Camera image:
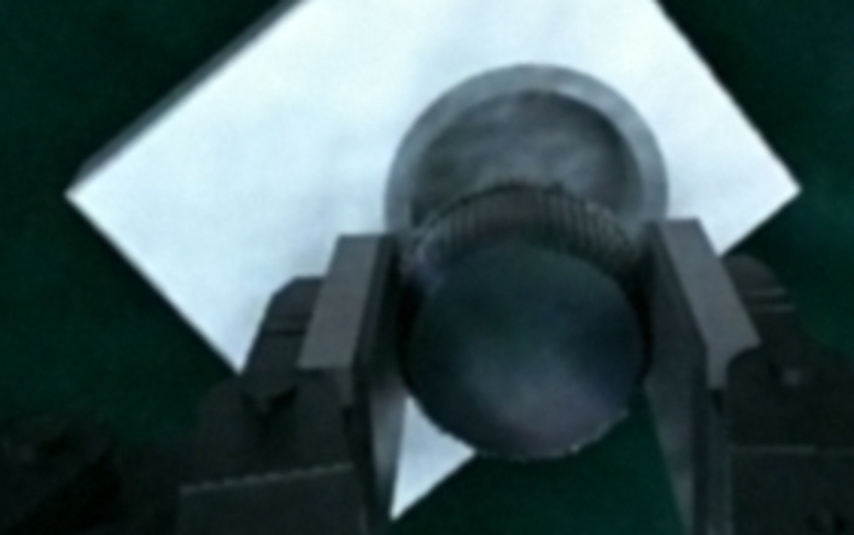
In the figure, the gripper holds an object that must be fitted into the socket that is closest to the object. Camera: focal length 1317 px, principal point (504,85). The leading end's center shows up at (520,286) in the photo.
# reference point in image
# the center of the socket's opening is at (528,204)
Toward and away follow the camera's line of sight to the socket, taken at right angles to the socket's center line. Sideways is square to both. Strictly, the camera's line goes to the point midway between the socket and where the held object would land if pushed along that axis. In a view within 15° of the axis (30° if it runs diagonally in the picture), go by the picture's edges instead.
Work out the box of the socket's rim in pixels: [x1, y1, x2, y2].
[410, 89, 643, 315]
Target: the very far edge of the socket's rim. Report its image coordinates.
(573,303)
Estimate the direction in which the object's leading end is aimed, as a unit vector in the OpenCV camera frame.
[-0.02, -0.32, 0.95]
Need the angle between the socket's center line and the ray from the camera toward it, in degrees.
20 deg
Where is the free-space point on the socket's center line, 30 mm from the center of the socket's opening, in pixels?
(572,289)
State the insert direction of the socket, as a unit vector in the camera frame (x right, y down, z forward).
[-0.14, -0.22, 0.97]
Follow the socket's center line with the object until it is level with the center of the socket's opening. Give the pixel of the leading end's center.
(509,259)
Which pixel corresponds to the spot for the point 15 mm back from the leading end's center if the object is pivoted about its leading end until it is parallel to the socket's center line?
(540,335)
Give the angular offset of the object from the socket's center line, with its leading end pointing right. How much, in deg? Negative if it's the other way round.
8
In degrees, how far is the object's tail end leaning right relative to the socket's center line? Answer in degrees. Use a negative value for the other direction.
-8
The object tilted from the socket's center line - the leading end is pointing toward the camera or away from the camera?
toward
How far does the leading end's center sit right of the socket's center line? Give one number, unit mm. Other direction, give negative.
-5.3
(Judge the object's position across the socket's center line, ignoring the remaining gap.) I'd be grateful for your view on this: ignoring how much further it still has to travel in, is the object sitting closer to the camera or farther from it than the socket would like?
farther
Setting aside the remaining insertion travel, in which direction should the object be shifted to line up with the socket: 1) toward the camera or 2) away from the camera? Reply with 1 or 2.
1
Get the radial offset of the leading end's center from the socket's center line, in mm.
7.8 mm
